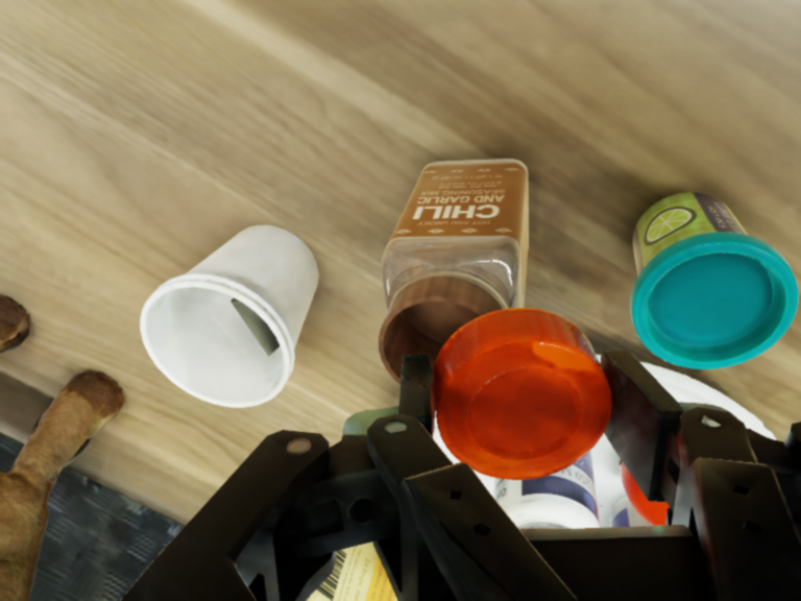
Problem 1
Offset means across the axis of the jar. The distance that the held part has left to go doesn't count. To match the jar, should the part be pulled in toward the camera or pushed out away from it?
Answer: Pushed out
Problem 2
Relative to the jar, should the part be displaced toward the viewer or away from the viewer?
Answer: Away from the viewer
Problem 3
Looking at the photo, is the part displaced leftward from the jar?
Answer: No
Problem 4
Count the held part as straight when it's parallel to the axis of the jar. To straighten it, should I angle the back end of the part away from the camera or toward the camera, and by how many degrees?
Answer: Away from the camera, 6 degrees
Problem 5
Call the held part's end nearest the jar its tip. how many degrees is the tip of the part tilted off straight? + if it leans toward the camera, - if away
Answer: -6°
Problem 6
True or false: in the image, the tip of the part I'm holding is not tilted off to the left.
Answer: False
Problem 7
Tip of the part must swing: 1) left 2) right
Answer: 2
